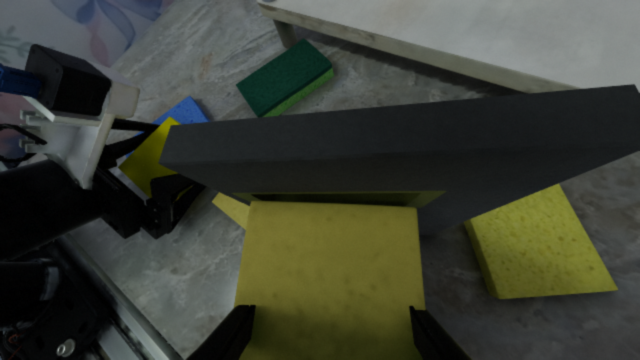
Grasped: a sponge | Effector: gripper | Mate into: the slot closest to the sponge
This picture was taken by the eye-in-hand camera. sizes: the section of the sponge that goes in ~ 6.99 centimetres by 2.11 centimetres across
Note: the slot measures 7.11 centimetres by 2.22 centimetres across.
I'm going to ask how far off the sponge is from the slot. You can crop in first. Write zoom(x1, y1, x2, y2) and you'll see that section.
zoom(150, 30, 480, 360)
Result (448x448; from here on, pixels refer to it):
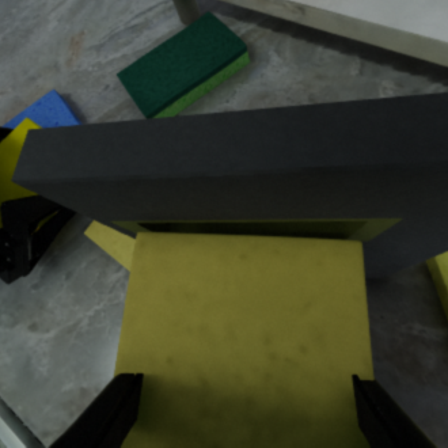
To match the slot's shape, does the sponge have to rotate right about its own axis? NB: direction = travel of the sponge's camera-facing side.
No
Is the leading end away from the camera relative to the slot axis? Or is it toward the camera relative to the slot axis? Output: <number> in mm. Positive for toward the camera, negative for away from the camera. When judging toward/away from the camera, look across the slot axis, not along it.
-2.7
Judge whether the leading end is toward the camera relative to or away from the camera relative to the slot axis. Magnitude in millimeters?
Away, 2.7 mm
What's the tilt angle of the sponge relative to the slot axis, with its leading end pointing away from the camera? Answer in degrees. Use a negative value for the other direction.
3
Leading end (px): (246, 242)
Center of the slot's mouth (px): (247, 231)
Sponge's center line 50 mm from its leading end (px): (242, 419)
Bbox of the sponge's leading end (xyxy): [141, 230, 359, 253]
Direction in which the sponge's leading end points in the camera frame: [0.05, -0.92, 0.38]
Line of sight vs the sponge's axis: 75°
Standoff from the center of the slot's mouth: 3.3 mm
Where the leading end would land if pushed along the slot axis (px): (247, 233)
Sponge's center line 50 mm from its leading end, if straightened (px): (240, 416)
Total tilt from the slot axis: 3°
